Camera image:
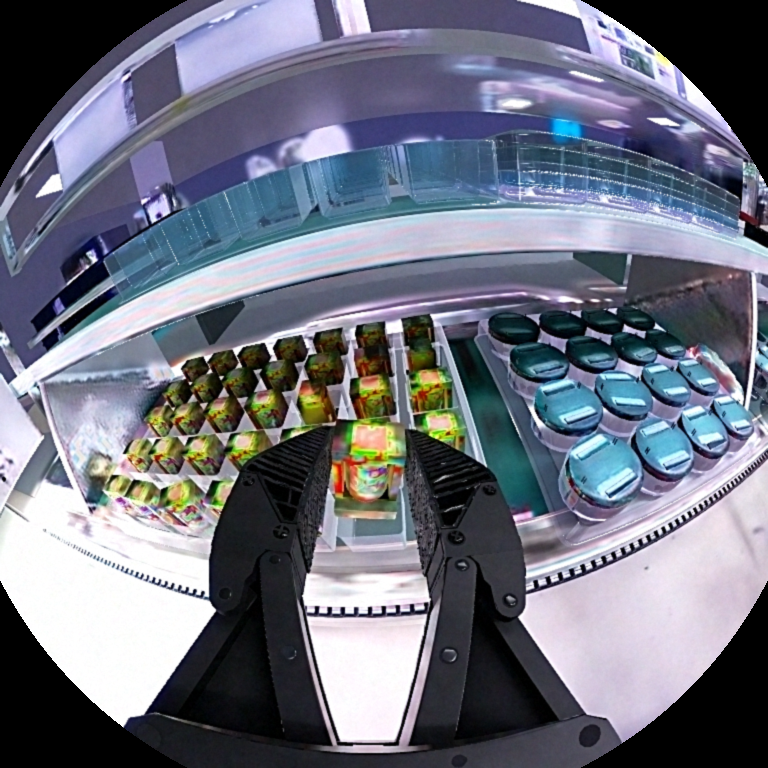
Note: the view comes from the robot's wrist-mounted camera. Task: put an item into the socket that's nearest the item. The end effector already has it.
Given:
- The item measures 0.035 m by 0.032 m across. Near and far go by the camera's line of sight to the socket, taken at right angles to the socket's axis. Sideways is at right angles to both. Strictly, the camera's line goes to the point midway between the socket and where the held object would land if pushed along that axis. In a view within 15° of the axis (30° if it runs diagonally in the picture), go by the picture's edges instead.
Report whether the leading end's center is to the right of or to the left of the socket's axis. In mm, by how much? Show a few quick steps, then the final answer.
Leading end at (365, 494), socket at (369, 506)
Gap along the axis ≈ 13.3 mm
Pushed straight in, it lands at (370, 505)
Its miss has a component of 1.1 px to the right
Scale that way ≈ 1.63 px/mm
Offset = 1.1 / 1.63 = 0.7 mm
Answer: right, 0.7 mm
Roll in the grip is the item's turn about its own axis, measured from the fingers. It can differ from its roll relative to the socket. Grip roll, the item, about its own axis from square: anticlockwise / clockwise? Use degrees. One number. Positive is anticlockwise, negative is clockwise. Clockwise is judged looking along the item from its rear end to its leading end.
-1
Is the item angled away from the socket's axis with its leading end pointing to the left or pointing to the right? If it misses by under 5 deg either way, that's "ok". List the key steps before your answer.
Leading end at (365, 494)
50 mm back along its center line: (369, 439)
If it were straight, that would be at (342, 440)
The difference has a component of 24.9 px to the right
At about 2.22 px/mm, that's 24.9 / 2.22 = 11.2 mm
Its rear end leans asin(11.2 / 50) = 13° that way, so its leading end points to the left
Answer: left
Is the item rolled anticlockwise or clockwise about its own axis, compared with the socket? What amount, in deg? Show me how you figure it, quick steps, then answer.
Across its leading end, its midline runs from (343, 493) to (387, 495)
Matched to the socket, that would run from (343, 493) to (387, 495)
So it's rolled about 0°
Answer: 0 deg
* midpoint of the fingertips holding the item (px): (369, 433)
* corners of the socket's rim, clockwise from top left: (340, 481), (400, 476), (403, 533), (334, 537)
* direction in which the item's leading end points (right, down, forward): [-0.08, 0.78, 0.62]
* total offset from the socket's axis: 0.8 mm
